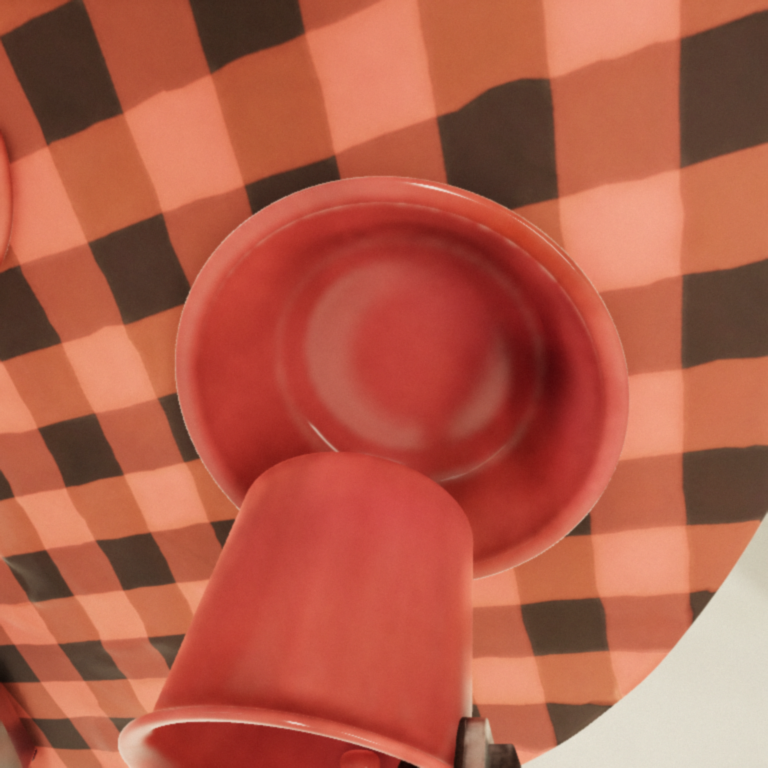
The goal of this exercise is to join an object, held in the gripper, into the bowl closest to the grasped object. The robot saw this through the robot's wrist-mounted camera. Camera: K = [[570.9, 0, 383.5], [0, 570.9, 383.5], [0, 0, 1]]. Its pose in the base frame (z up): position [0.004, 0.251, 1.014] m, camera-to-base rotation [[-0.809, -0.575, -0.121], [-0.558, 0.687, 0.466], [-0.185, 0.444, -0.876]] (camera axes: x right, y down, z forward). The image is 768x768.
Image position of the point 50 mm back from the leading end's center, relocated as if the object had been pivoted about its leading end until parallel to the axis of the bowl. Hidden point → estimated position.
(317, 646)
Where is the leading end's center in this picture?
(358, 525)
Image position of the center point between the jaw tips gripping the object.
(467, 744)
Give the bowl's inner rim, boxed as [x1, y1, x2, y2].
[186, 196, 613, 577]
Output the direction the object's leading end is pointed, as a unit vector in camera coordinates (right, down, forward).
[0.14, -0.64, 0.76]
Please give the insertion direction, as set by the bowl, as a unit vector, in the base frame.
[0.00, 0.00, -1.00]
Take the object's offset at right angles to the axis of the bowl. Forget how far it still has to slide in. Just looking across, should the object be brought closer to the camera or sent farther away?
closer
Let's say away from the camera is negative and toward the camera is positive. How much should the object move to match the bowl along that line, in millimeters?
+33 mm
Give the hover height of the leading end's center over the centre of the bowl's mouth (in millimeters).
22 mm
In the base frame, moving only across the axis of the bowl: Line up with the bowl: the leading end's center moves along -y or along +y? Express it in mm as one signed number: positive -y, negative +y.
30
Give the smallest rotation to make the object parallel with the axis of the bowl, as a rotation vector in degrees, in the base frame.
[9, 9, 0]
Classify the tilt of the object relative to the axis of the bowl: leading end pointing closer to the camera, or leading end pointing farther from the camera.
Closer
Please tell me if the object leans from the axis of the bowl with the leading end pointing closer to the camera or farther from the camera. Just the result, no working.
Closer
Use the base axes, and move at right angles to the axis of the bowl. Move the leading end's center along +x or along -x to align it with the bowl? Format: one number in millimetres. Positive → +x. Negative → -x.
13
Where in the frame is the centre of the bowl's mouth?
(386, 417)
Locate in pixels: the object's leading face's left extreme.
(250, 497)
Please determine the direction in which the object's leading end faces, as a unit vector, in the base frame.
[0.16, -0.16, -0.97]
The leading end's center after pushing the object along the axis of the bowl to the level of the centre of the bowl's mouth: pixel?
(370, 488)
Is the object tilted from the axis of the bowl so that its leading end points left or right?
Left
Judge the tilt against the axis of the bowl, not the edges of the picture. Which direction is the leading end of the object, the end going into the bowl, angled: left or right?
left
